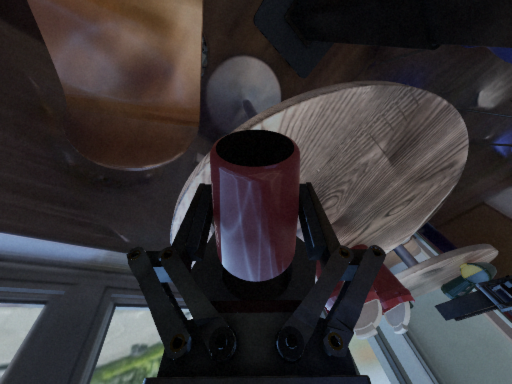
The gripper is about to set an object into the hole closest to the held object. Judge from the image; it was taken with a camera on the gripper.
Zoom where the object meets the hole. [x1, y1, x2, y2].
[120, 110, 360, 350]
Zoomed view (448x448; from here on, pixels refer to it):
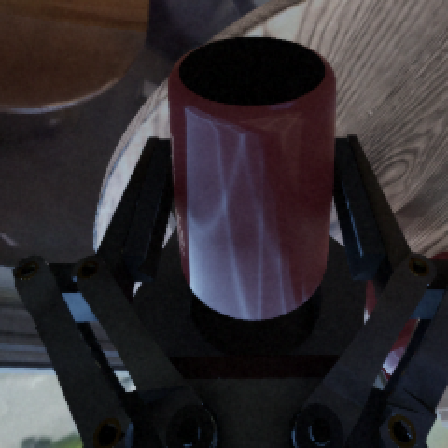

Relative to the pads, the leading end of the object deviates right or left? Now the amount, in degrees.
0 degrees

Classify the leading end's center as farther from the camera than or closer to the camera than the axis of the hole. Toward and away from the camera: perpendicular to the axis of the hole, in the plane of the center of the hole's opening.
farther

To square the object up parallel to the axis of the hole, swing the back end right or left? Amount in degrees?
3 degrees right

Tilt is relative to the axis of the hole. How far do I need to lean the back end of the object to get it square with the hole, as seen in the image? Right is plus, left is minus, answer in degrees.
3°
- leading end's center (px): (254, 245)
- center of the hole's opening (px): (254, 286)
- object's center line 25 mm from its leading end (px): (253, 218)
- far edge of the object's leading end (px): (259, 191)
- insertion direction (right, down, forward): [-0.05, 0.75, 0.65]
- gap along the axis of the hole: 38.1 mm
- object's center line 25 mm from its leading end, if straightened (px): (256, 218)
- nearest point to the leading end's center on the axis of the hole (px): (258, 253)
